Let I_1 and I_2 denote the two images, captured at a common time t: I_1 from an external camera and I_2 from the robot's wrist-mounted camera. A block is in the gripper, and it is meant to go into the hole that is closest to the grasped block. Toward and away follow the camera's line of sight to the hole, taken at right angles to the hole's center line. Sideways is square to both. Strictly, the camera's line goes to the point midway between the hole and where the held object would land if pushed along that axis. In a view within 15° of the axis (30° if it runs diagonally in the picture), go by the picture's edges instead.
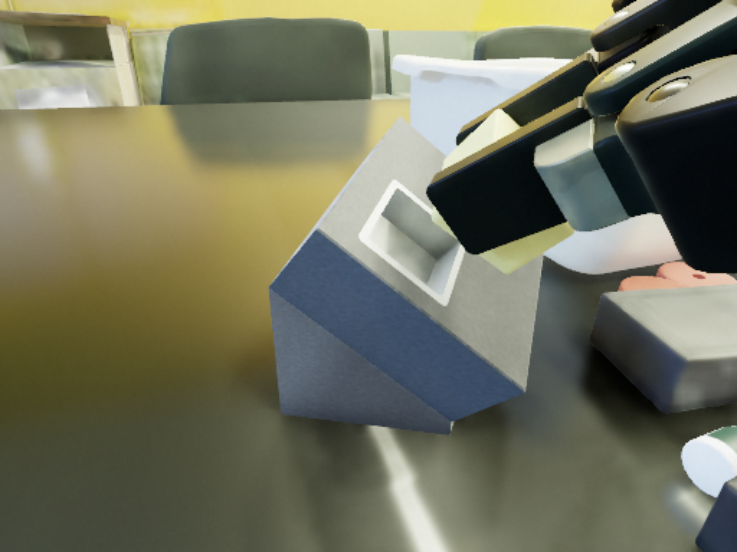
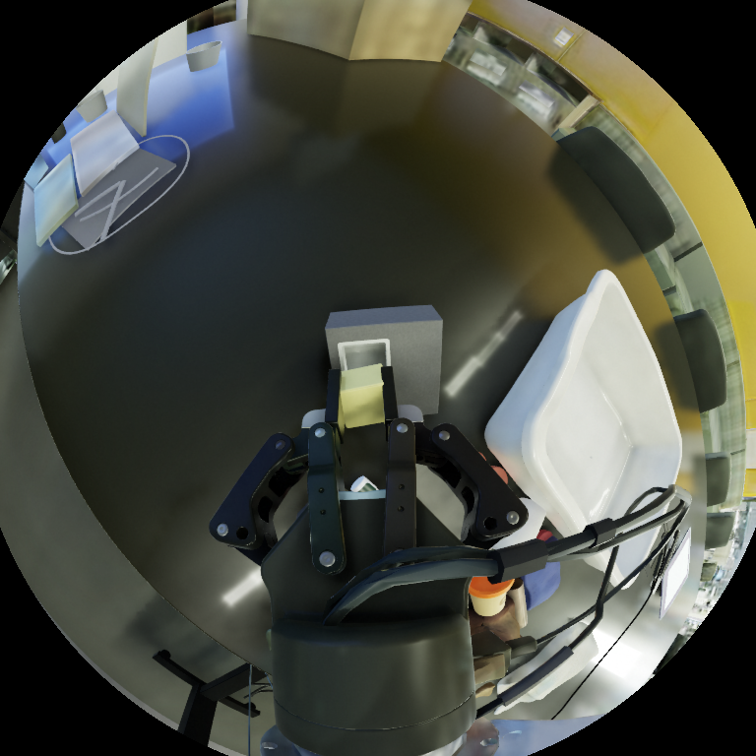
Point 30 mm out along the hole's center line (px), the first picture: [487, 178]
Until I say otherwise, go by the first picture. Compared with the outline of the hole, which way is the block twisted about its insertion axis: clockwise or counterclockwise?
It's twisted counterclockwise.
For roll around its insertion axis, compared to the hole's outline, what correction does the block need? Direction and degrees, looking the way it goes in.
Clockwise 8°
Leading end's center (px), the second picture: [364, 385]
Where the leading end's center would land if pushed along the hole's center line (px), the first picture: [429, 252]
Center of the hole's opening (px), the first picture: [418, 239]
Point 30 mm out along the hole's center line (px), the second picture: [365, 387]
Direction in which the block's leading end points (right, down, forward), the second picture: [-0.04, -0.54, 0.84]
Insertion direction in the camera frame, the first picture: [-0.53, 0.48, 0.70]
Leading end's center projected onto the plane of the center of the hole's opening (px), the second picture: [364, 369]
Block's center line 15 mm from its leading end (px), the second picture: [364, 400]
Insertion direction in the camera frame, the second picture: [-0.04, -0.52, 0.85]
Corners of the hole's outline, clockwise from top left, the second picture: [341, 345], [385, 342], [387, 379], [346, 382]
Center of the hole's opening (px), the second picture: [365, 362]
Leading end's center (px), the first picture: [473, 216]
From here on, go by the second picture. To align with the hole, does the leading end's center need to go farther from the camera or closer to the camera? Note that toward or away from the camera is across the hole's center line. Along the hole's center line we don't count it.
Closer
